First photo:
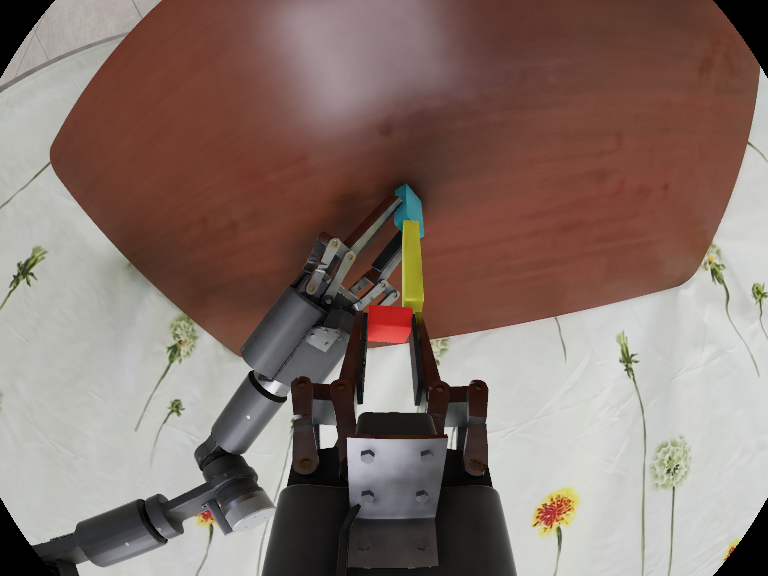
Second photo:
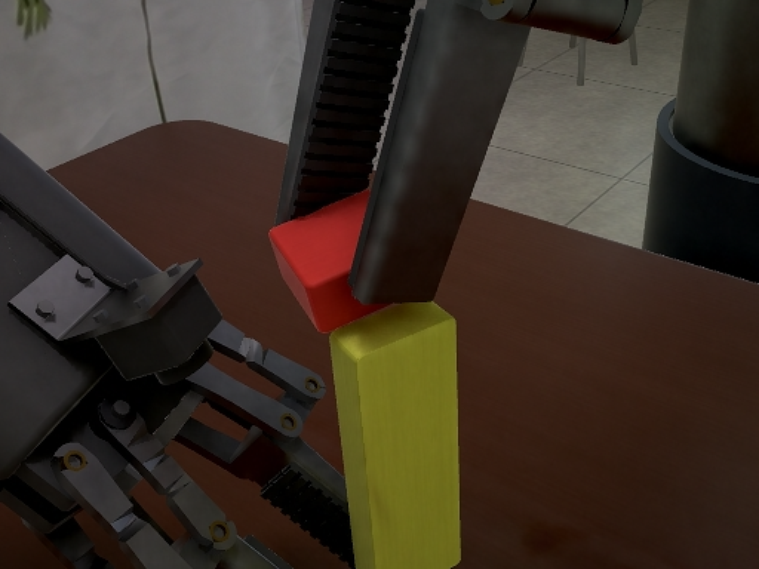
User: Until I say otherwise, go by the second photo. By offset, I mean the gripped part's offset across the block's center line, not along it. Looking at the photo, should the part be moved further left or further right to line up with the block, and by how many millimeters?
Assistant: Further right, 8.9 mm

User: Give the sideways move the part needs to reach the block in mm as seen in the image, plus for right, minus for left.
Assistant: +8.9 mm

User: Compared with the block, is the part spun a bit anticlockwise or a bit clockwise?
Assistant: clockwise

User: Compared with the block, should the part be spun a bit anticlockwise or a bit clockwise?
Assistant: anticlockwise

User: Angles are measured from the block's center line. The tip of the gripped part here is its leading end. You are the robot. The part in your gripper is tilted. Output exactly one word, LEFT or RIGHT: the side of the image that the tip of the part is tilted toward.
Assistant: RIGHT

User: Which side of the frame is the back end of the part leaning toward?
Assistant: Left

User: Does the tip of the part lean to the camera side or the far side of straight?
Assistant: It leans to the far side, by 5°.

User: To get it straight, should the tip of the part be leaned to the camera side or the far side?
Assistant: Lean it 5° to the camera side.

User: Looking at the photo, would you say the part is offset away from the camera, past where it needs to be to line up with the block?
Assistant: Yes

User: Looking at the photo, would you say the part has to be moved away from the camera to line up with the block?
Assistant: No

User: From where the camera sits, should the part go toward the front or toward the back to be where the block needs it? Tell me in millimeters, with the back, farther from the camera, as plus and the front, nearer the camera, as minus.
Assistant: -14.9 mm

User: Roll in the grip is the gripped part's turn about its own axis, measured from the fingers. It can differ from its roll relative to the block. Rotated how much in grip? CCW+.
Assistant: -7°

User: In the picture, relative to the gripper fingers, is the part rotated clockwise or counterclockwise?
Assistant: It's rotated clockwise.
